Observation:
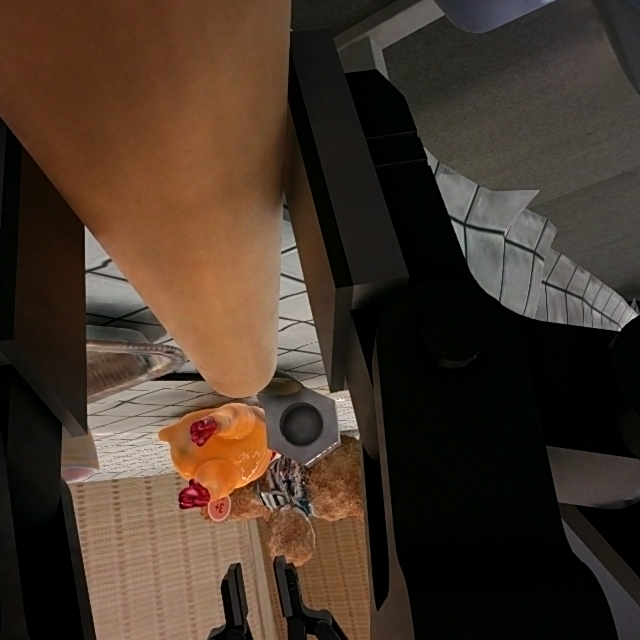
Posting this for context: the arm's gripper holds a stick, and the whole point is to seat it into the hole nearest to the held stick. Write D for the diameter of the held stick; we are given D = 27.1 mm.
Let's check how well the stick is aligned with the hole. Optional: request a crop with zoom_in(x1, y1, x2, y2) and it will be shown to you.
zoom_in(100, 260, 370, 530)
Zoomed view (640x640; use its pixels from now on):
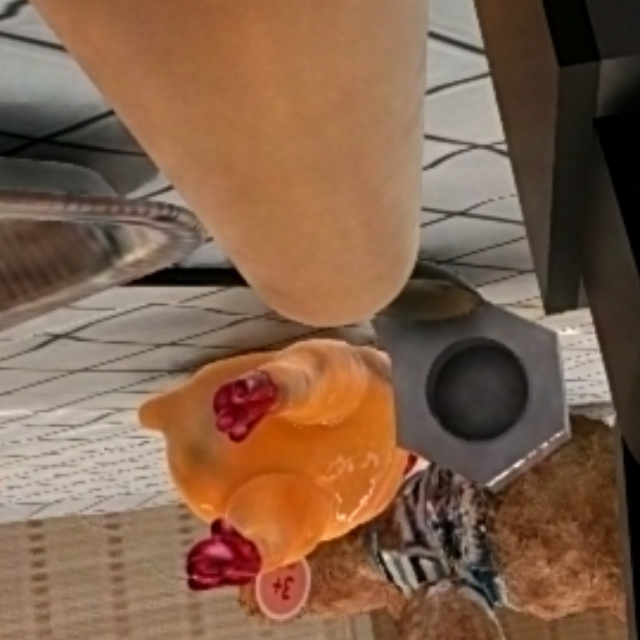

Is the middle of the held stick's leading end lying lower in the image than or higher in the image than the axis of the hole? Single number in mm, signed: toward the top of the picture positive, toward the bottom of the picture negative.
+0.2

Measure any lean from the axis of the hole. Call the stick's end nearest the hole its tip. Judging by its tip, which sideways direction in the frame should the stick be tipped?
Right

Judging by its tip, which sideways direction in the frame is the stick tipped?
Left

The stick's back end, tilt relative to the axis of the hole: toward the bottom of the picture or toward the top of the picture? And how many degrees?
2° down

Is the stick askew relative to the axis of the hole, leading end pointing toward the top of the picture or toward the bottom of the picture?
Up

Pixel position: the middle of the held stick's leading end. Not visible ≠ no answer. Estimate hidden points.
(329, 237)

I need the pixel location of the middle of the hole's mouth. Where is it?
(476, 388)

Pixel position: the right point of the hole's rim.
(528, 388)

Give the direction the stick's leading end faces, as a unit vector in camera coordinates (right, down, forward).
[-0.07, 0.21, 0.98]

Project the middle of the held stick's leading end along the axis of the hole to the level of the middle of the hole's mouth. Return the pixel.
(477, 388)

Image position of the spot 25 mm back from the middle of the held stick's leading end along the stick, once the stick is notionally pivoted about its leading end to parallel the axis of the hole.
(295, 203)
